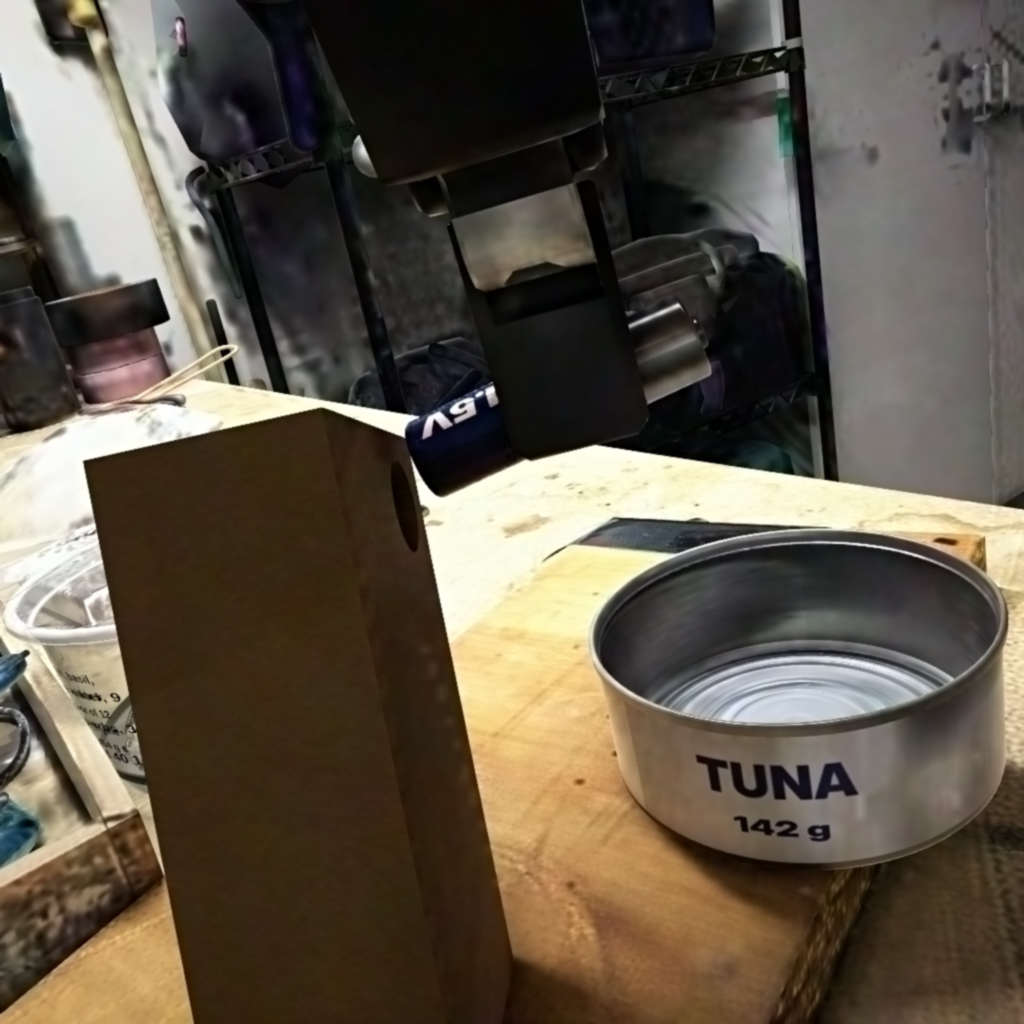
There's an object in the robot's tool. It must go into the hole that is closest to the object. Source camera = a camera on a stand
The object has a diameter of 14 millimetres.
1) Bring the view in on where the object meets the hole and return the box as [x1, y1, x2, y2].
[270, 150, 770, 650]
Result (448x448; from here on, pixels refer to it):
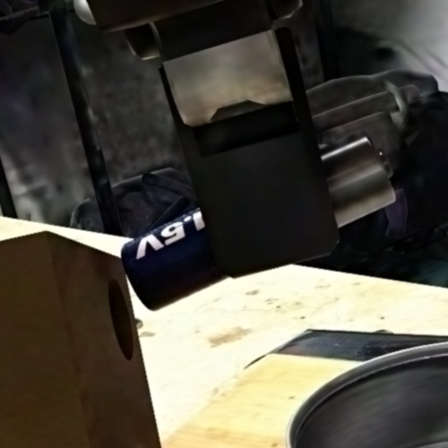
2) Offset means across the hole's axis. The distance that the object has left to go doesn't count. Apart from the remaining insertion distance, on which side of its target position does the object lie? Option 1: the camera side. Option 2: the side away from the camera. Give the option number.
1
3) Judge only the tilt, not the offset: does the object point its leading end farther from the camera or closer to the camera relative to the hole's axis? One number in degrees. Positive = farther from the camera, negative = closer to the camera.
6
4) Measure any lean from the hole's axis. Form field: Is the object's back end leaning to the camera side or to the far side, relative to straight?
The back end leans 6° to the camera side.
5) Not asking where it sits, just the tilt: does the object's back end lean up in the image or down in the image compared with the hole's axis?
Up
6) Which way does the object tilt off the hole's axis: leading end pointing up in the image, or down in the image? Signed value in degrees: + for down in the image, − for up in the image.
12
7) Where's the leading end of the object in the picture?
[137, 279]
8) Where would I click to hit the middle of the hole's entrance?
[121, 318]
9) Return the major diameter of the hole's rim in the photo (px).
85 px
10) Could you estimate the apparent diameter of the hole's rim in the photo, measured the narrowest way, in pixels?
18 px
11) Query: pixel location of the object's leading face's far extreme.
[147, 277]
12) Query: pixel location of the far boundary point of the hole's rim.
[129, 316]
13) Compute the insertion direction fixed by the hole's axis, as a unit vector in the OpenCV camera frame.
[-0.97, 0.20, 0.10]
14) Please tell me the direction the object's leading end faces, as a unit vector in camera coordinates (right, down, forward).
[-0.89, 0.40, 0.20]
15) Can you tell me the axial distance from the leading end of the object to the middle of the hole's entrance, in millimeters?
5.3 mm
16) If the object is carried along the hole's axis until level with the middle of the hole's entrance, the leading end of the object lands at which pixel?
[110, 284]
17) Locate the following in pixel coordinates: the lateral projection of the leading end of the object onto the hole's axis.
[147, 313]
